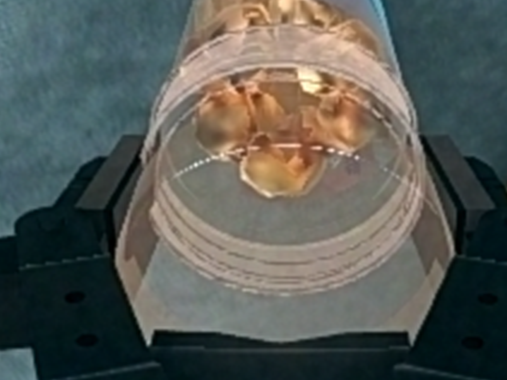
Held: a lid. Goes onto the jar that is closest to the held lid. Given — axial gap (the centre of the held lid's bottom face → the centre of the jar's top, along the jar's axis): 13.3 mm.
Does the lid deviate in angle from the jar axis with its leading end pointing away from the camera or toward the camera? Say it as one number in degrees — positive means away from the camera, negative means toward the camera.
5
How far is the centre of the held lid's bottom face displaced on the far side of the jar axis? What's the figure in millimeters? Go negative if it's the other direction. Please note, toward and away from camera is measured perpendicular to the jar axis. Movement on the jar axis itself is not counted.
0.3
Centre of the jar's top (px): [282, 191]
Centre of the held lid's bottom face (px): [285, 238]
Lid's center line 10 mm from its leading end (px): [285, 273]
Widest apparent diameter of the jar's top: 292 px
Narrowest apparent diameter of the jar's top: 234 px
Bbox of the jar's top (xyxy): [137, 60, 428, 296]
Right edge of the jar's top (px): [428, 192]
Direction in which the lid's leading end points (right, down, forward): [0.01, -0.34, 0.94]
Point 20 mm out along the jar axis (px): [280, 262]
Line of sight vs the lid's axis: 35 degrees
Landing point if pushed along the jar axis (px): [286, 193]
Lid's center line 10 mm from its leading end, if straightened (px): [284, 277]
